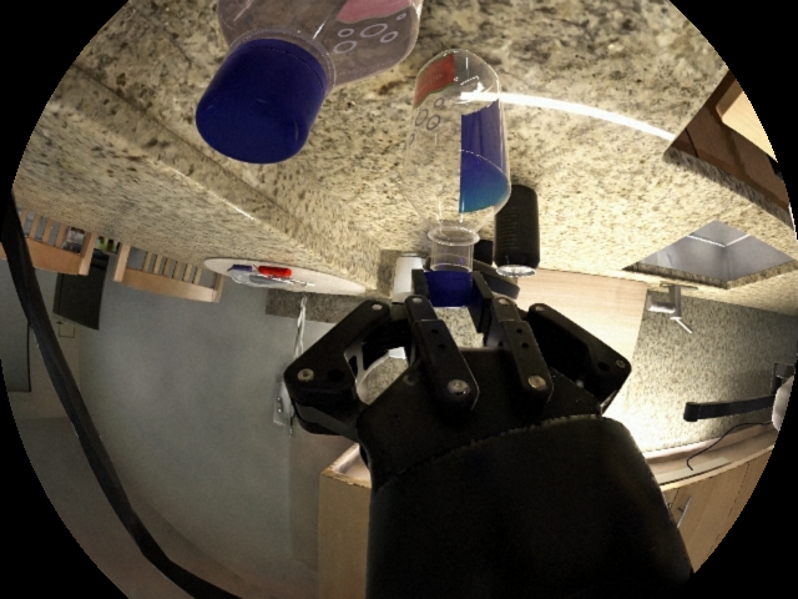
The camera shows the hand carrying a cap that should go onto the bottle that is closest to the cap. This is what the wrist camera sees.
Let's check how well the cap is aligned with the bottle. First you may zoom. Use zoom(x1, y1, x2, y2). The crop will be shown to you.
zoom(390, 200, 520, 330)
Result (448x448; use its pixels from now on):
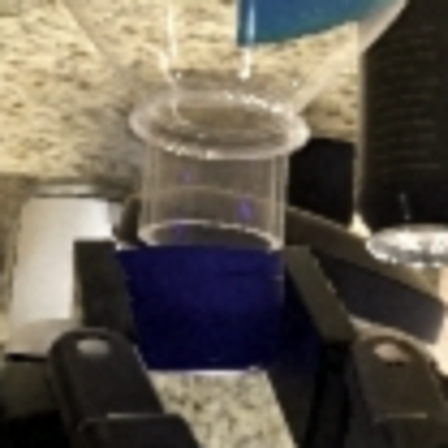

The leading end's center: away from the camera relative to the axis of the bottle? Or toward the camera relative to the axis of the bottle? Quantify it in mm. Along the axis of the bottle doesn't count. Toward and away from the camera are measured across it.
Unclear from this view: somewhere between 9.0 mm toward and 5.0 mm away. A closer look or another angle would help.

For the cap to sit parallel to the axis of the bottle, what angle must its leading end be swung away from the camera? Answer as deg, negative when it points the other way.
+7

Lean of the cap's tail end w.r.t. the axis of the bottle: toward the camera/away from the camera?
away

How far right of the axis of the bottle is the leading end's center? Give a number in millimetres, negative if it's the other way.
-2.2

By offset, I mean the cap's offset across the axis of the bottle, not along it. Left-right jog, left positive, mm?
-2.2 mm

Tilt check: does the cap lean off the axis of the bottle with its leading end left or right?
left

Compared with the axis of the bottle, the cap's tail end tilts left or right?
right
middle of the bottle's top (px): [210, 240]
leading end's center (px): [196, 254]
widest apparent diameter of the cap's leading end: 174 px
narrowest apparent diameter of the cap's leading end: 17 px
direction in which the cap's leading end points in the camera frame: [0.03, -1.00, 0.00]
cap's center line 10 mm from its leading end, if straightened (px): [191, 312]
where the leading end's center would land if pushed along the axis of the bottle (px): [197, 237]
